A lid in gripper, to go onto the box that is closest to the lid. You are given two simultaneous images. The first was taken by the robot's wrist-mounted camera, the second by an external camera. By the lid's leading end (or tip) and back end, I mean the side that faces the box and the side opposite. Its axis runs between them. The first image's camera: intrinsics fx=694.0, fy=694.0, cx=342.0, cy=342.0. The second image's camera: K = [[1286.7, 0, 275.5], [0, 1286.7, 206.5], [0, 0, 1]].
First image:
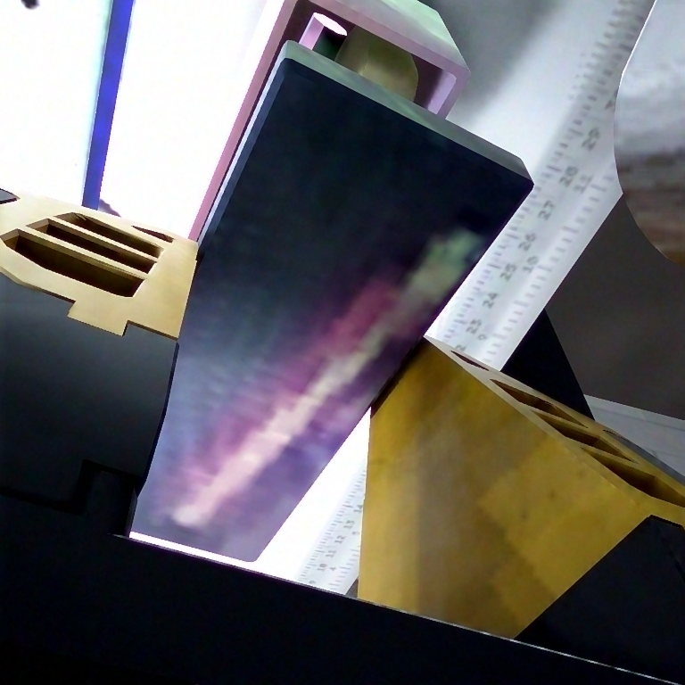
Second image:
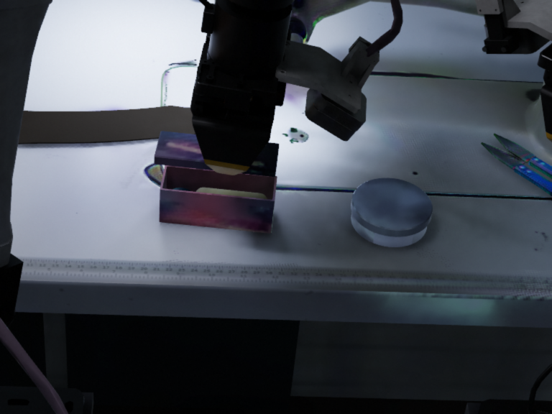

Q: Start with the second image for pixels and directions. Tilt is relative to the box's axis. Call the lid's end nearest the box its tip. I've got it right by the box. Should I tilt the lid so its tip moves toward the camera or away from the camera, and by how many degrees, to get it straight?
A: Tip away from the camera, 2°
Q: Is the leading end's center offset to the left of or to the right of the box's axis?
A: left
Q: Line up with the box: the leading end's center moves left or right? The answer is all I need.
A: right
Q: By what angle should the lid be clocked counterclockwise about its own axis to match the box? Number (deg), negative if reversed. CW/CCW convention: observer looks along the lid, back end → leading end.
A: +1
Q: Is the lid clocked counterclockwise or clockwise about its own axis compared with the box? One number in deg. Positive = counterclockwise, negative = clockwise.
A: -1
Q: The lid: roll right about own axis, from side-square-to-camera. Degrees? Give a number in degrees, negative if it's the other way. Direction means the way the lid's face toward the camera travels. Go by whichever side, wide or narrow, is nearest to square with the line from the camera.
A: -4
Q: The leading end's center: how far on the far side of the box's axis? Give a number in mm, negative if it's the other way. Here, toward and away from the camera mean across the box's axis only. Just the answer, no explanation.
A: -0.5
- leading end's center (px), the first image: [267, 354]
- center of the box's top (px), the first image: [274, 254]
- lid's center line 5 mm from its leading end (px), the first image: [265, 373]
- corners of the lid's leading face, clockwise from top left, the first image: [286, 37], [525, 160], [257, 534], [90, 488]
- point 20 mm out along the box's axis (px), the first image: [271, 316]
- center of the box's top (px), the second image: [218, 182]
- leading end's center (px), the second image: [217, 157]
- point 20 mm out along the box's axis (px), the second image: [220, 163]
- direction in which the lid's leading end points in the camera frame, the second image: [-0.08, 0.79, 0.61]
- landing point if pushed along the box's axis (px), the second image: [215, 183]
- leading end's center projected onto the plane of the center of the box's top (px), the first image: [272, 266]
